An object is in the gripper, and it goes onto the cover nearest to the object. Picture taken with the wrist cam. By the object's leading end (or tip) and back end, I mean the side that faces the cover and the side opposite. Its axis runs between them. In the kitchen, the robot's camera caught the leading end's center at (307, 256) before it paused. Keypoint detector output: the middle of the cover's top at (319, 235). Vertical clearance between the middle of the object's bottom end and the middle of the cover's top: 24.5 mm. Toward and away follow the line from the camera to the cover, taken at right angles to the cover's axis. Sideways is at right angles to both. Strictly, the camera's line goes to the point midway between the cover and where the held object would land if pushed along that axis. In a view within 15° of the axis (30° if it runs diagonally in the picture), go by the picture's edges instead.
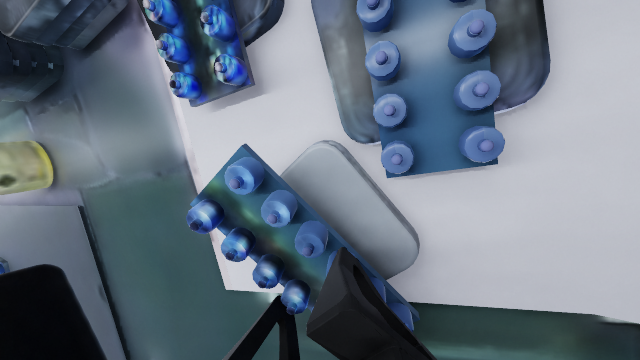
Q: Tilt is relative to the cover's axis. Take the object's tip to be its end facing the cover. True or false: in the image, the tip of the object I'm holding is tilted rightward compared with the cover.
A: False

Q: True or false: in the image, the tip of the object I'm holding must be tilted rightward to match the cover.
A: True

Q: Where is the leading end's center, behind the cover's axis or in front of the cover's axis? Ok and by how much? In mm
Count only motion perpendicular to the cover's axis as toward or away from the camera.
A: Behind, 4 mm

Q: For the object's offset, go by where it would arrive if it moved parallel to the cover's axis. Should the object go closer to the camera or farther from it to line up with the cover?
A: Closer

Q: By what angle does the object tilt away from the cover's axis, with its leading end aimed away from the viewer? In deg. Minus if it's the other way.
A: -3

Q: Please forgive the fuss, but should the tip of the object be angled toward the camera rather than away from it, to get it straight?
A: No

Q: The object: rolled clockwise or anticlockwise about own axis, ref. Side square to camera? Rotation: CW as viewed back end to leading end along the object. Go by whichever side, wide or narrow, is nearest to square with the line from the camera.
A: Clockwise

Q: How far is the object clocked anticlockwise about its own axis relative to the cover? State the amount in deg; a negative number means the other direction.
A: -1

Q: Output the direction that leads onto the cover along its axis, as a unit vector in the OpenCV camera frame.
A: [0.33, -0.23, 0.91]

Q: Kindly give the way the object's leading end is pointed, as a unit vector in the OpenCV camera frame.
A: [0.18, -0.39, 0.90]

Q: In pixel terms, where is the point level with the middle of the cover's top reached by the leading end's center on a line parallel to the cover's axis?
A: (319, 241)
